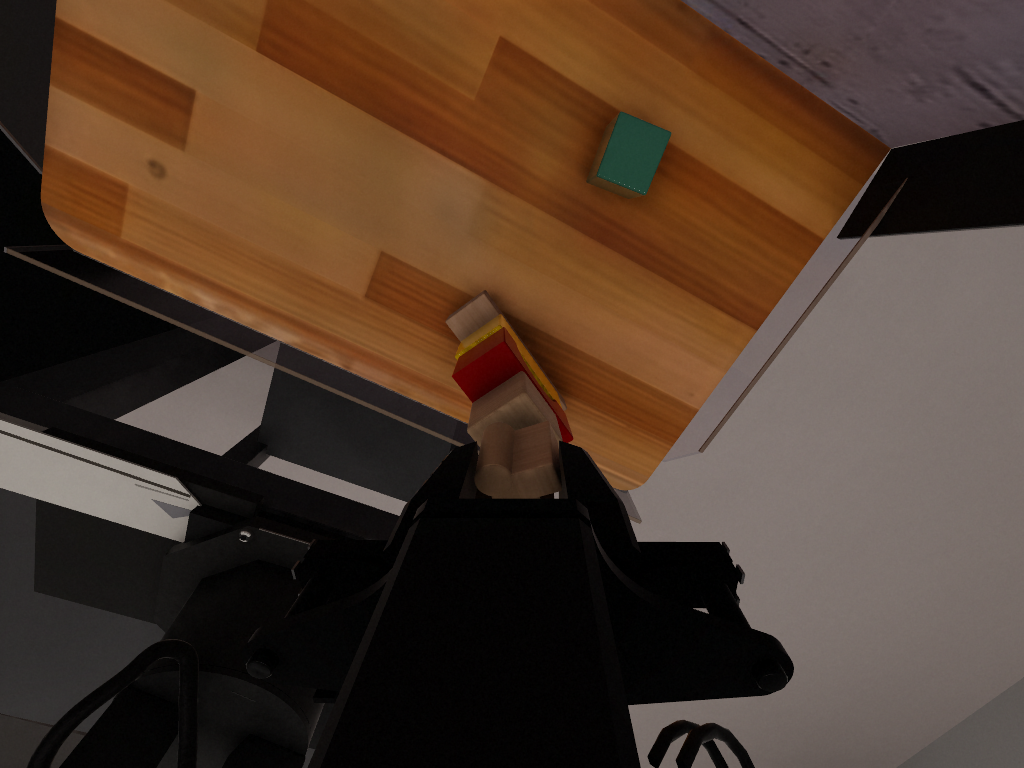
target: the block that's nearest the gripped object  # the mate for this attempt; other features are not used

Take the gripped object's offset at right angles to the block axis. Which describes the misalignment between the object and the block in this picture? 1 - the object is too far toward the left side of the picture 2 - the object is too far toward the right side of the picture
2

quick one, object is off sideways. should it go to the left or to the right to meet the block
to the left

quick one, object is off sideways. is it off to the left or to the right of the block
to the right

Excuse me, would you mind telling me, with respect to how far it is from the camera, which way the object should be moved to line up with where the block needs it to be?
Farther from the camera

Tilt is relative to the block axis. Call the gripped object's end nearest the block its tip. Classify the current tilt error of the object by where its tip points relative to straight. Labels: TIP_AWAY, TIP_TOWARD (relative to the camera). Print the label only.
TIP_TOWARD

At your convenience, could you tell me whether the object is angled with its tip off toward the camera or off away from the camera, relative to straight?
Toward

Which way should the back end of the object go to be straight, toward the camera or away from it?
Toward the camera, by 3.6°.

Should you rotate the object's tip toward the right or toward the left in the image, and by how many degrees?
Toward the left, 3.1°
